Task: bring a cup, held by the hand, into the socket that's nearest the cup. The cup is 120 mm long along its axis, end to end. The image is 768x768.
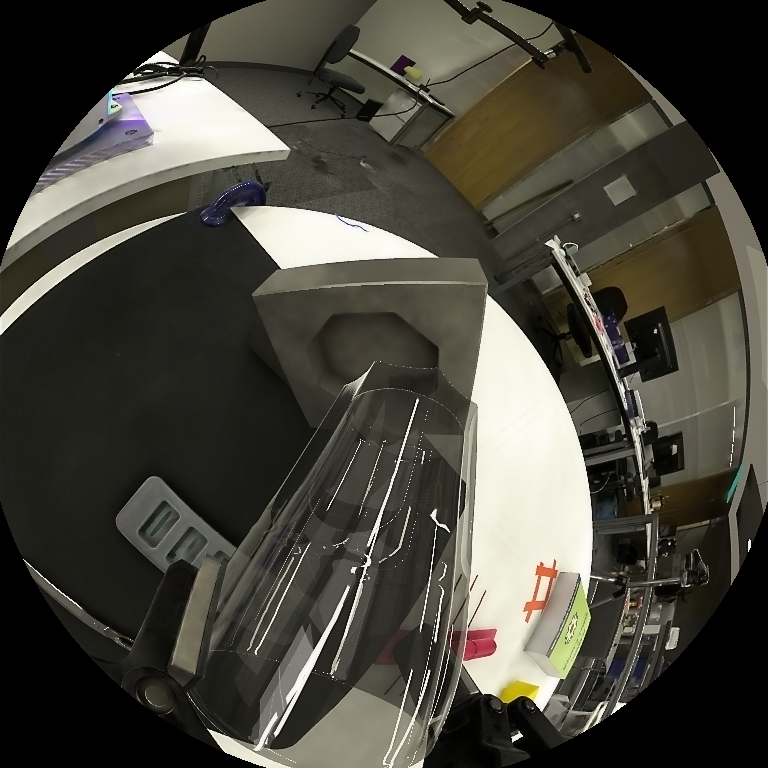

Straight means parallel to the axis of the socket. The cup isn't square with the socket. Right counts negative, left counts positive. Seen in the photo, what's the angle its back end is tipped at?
9.1°

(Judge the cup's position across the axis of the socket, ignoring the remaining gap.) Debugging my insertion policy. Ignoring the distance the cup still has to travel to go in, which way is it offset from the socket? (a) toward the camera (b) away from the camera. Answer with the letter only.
b

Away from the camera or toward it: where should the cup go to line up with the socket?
Toward it

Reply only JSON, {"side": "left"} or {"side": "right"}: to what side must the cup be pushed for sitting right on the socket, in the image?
{"side": "left"}
